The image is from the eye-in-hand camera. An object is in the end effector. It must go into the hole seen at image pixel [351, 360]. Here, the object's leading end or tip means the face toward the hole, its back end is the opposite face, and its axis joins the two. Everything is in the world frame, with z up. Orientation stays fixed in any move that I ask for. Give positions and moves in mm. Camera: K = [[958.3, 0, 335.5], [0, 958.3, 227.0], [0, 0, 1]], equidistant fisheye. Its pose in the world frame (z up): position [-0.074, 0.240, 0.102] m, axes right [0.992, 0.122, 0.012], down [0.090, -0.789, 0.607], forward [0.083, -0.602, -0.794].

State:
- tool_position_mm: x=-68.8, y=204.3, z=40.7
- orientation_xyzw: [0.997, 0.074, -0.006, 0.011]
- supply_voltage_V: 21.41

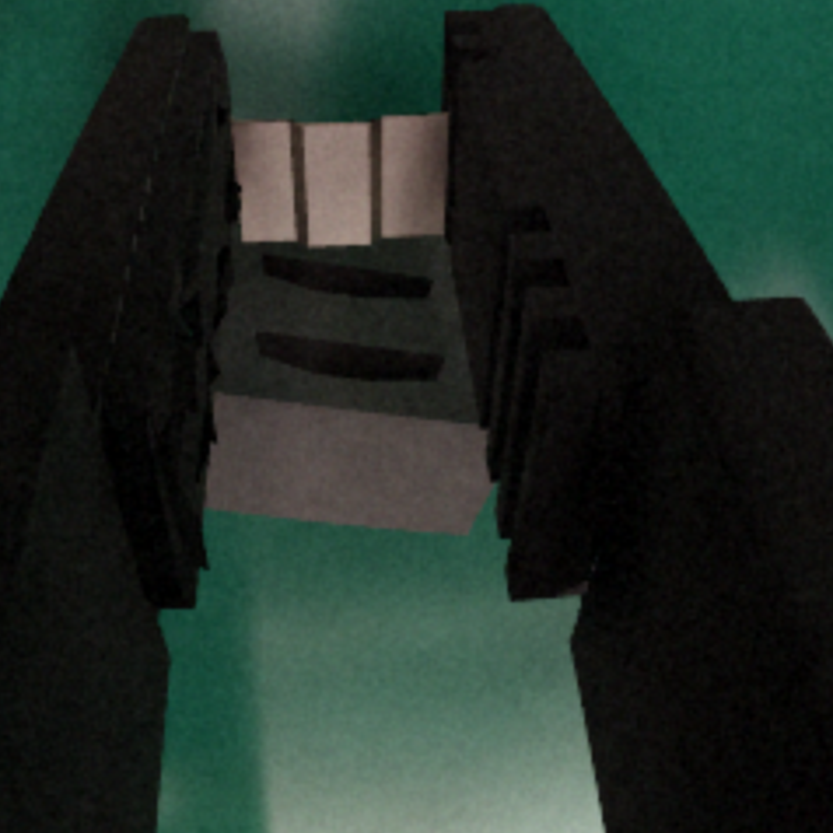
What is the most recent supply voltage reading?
21.41 V
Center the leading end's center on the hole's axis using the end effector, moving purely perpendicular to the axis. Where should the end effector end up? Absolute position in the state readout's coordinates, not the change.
x=-64.2, y=203.9, z=34.5
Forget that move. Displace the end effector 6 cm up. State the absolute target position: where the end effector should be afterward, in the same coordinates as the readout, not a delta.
x=-68.8, y=204.3, z=100.7
